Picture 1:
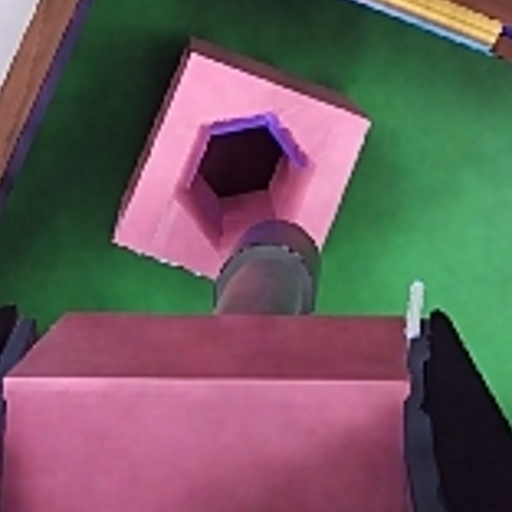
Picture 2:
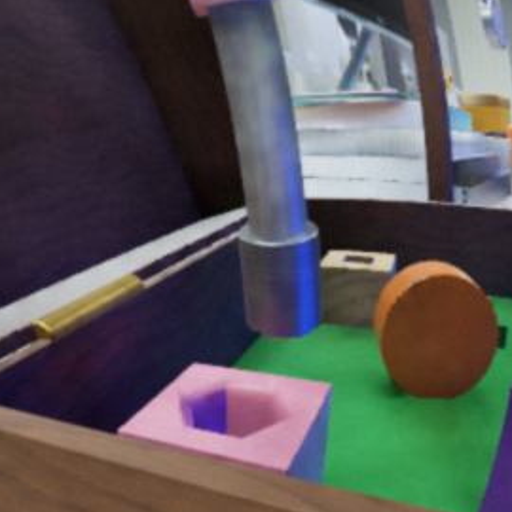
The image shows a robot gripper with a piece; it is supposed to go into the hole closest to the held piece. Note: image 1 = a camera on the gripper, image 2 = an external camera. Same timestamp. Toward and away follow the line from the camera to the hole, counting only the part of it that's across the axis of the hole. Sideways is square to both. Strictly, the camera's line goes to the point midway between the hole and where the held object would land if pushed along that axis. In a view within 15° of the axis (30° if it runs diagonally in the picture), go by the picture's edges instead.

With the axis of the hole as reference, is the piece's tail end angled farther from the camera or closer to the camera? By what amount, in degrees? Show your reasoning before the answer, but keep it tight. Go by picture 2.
If it were straight, the piece would be seen about 71° from end-on
It's seen about 62° from end-on
Its tail end leans 71 - 62 = 9° closer to the camera, so its leading end points farther from the camera
Final answer: 9 degrees closer

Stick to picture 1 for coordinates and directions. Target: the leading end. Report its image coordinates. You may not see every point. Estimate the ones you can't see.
(275, 267)

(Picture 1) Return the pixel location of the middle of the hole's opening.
(245, 180)

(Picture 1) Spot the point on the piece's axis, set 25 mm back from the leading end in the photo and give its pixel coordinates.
(254, 323)

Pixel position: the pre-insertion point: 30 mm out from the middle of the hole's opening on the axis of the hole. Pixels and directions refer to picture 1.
(258, 235)

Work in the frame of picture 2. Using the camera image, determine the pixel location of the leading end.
(284, 320)

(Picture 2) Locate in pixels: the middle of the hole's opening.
(233, 405)

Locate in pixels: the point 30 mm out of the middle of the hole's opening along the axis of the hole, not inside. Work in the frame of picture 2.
(221, 203)

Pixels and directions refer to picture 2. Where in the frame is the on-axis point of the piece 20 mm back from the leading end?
(273, 185)

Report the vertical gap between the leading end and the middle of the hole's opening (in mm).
12.1

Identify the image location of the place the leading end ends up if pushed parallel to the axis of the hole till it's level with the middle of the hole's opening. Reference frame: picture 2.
(283, 395)

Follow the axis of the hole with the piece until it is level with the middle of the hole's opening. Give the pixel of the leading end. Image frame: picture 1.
(268, 242)
